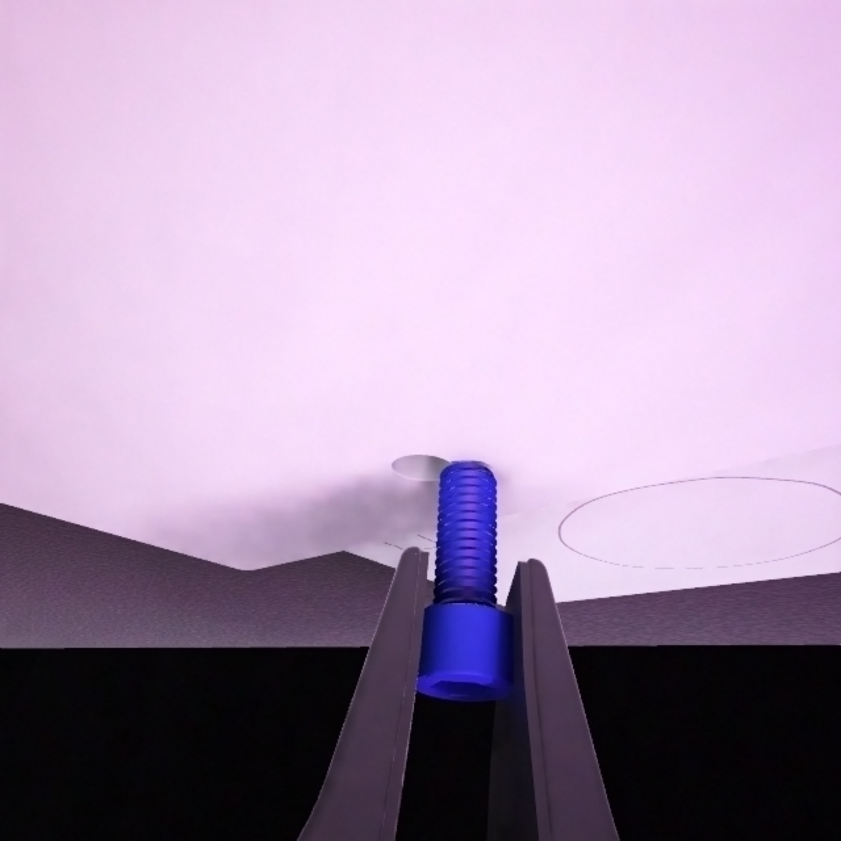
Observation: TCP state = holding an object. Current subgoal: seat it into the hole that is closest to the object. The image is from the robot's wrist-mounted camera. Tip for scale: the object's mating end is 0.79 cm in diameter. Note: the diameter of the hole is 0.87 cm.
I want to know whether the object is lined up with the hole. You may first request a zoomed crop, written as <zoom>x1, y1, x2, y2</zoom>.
<zoom>330, 410, 670, 750</zoom>
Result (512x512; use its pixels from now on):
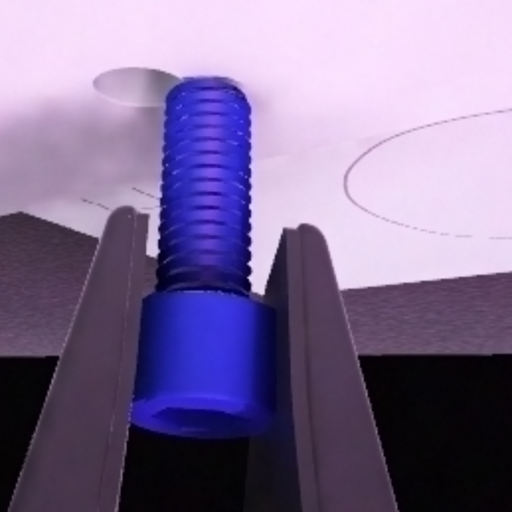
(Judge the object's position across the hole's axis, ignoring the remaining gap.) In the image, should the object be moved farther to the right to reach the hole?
No
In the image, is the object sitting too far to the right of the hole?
Yes
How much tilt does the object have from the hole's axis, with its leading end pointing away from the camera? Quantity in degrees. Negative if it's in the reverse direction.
7.9
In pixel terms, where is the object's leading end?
x=208, y=101
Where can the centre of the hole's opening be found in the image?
x=140, y=88
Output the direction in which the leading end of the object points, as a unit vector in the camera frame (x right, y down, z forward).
[0.07, -0.81, 0.59]
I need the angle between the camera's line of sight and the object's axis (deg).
59.1°
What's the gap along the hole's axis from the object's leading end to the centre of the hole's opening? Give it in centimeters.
0.13 cm
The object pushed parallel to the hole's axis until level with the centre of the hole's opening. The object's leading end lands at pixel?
x=208, y=89
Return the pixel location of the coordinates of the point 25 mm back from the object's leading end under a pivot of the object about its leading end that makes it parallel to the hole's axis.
x=200, y=390
